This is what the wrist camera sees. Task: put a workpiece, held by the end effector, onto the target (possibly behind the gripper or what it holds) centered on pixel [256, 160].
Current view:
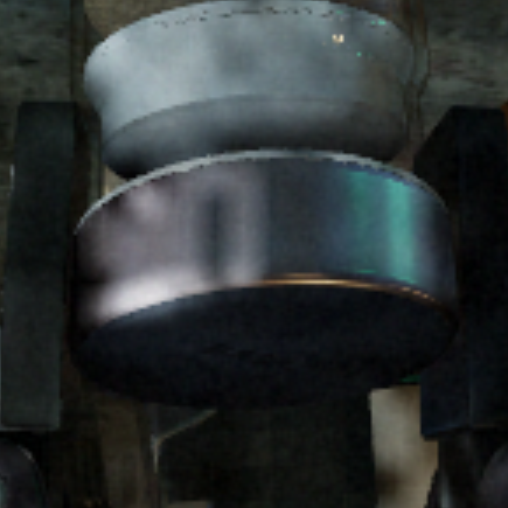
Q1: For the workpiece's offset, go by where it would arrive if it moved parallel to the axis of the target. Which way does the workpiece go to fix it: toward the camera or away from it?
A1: Toward the camera, 3.1 mm.
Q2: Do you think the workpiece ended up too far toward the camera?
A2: No
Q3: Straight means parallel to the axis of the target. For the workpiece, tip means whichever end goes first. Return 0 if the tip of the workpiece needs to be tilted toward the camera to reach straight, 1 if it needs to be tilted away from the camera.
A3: 0
